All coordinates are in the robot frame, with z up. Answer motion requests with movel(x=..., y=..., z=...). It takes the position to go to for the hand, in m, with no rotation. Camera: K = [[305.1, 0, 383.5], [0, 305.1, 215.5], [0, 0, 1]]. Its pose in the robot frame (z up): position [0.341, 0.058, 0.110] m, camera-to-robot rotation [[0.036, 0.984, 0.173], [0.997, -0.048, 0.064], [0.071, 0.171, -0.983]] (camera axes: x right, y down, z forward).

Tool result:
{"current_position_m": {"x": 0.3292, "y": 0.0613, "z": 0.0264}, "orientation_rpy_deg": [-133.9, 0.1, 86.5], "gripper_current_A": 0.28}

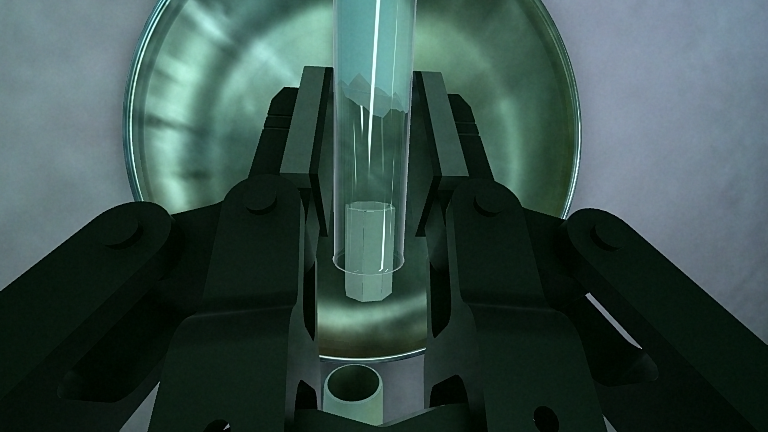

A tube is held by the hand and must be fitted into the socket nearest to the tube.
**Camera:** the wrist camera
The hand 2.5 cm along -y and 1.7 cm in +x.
movel(x=0.3462, y=0.0363, z=0.0264)
